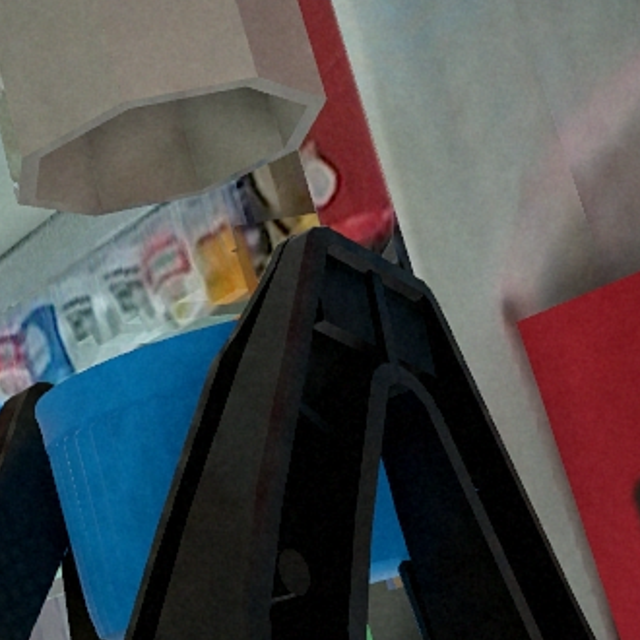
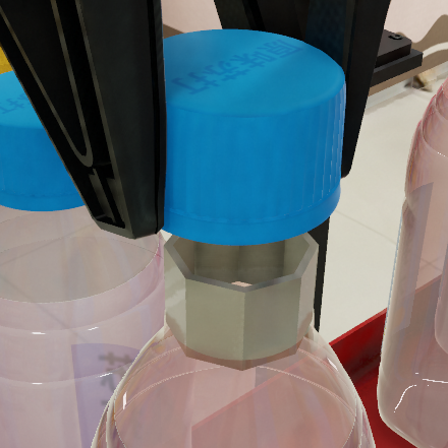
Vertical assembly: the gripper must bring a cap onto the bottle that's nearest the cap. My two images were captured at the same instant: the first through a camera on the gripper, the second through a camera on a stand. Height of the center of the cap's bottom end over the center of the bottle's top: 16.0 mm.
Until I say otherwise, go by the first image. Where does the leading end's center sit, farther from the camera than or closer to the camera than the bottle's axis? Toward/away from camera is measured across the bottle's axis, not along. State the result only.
Farther

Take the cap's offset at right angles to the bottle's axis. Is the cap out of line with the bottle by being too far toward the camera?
No

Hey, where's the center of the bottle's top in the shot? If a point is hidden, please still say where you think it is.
(168, 153)

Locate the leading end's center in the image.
(222, 366)

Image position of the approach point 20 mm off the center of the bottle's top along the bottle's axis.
(234, 396)

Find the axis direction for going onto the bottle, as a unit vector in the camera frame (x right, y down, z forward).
[-0.25, -0.95, 0.20]

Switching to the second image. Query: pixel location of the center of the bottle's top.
(242, 244)

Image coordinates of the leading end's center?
(236, 186)

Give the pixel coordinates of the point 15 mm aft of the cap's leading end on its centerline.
(237, 94)

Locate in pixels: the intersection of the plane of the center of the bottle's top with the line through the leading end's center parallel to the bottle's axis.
(233, 272)

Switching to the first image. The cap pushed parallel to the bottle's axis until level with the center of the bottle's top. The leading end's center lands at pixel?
(173, 184)

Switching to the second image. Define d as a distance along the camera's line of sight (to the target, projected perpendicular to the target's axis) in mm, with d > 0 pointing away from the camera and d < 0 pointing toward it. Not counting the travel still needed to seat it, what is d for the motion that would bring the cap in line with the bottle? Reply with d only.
8

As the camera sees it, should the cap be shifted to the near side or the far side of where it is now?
the far side
